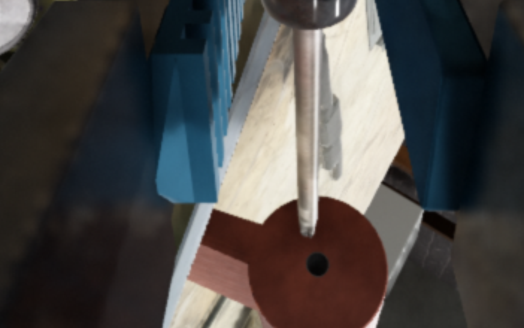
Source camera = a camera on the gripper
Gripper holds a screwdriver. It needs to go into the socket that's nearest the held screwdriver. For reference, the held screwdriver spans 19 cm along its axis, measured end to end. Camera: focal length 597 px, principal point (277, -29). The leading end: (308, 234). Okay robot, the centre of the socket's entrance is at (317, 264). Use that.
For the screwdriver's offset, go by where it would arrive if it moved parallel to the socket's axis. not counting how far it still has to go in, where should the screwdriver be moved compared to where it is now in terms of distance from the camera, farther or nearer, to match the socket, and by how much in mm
nearer, 5.1 mm

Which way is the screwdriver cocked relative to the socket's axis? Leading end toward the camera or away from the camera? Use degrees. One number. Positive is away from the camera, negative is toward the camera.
-3

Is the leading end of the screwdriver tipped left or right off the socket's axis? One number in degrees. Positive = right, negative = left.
-1
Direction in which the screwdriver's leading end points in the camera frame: [0.03, 0.71, 0.71]
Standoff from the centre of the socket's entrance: 10.1 mm
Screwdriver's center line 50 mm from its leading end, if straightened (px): (304, 157)
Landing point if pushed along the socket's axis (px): (308, 246)
